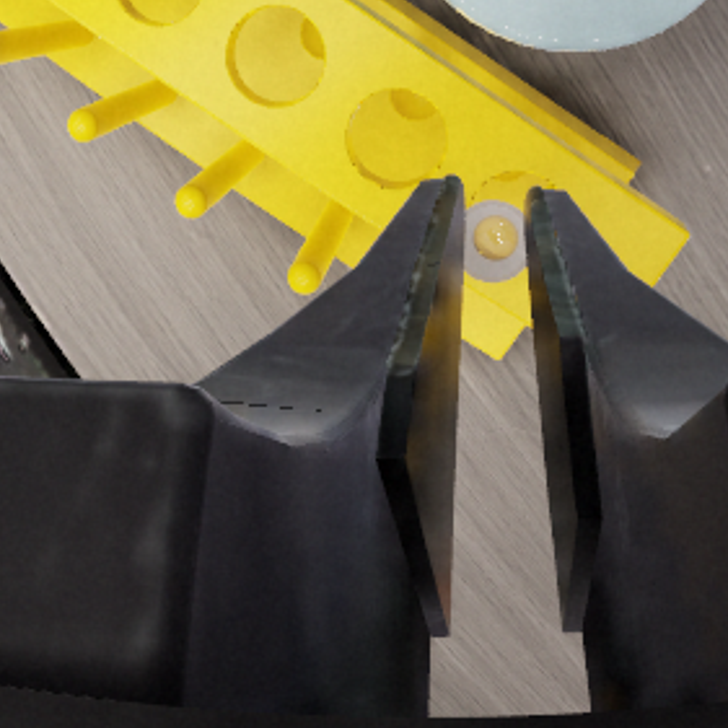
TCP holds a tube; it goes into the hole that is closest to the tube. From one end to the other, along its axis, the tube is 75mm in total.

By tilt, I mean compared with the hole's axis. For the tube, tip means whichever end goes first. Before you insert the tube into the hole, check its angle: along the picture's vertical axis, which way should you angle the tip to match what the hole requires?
Up
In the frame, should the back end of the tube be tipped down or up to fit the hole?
down
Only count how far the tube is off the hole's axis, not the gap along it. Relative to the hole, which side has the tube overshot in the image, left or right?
Left
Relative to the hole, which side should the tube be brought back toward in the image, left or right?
Right
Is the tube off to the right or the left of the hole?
It's off to the left.
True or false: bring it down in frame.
False
